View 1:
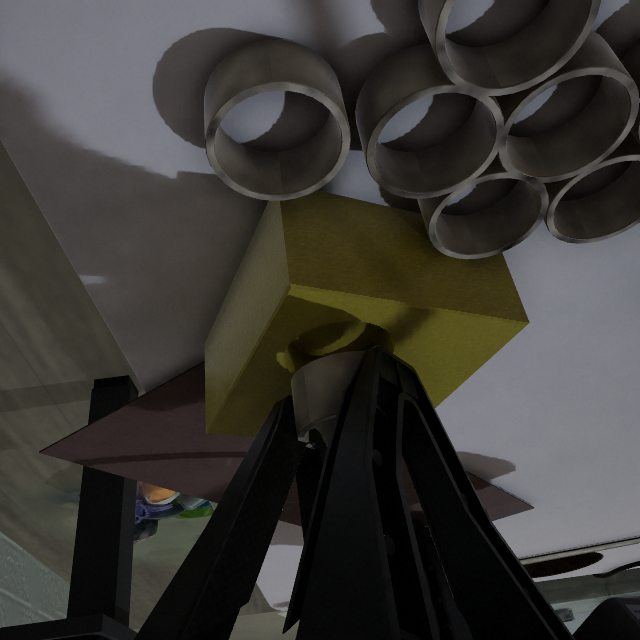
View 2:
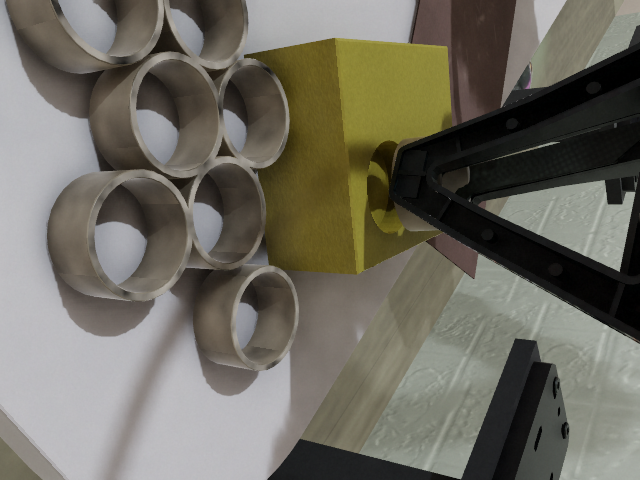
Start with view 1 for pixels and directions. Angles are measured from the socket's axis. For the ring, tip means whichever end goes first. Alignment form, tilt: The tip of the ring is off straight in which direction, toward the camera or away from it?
The tip is off straight by 6° toward the camera.

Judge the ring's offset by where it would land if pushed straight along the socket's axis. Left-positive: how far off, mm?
-0.9 mm

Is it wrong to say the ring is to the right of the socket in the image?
No
